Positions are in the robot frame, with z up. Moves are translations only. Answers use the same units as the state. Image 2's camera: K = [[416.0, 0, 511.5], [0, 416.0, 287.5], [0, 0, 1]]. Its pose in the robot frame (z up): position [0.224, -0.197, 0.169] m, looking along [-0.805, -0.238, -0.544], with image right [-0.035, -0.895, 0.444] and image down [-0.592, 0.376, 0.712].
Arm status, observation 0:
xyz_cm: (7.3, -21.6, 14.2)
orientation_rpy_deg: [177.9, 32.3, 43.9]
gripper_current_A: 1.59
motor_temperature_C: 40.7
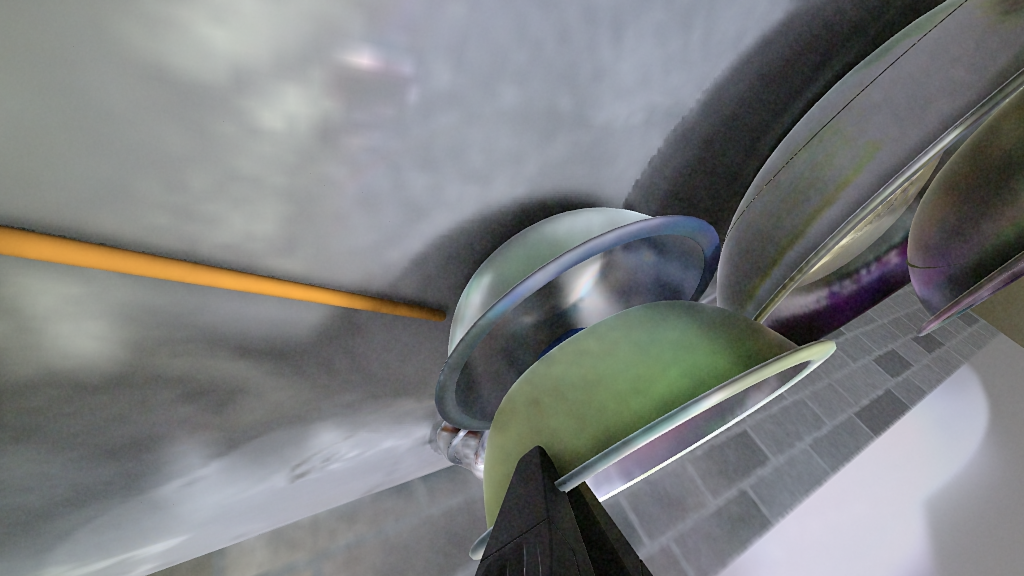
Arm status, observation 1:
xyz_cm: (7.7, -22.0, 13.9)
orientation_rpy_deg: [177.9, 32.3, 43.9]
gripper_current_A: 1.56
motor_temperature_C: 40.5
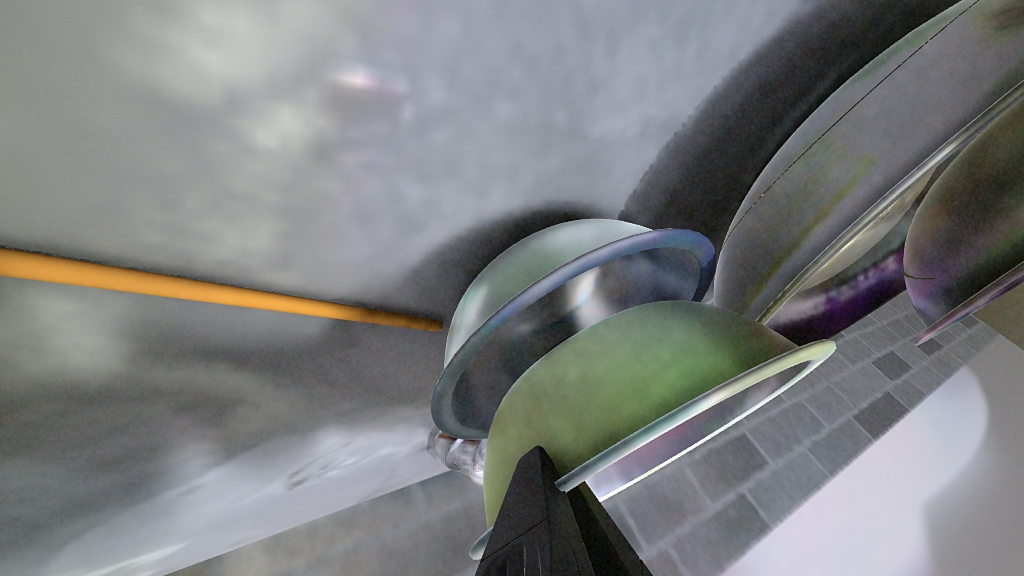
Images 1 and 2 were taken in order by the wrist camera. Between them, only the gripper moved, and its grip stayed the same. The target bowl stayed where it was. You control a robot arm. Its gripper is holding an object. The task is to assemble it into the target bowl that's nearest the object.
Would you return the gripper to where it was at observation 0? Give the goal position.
(7.3, -21.6, 14.2)

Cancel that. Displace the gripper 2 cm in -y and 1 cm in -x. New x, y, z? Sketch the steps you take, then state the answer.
Now at (7.7, -22.0, 13.9)
Move by (-1.0, -2.0, 0.0)
x: 7.7 - 1.0 = 6.7
y: -22.0 - 2.0 = -24.0
z: 13.9 + 0.0 = 13.9
So: (6.7, -24.0, 13.9)
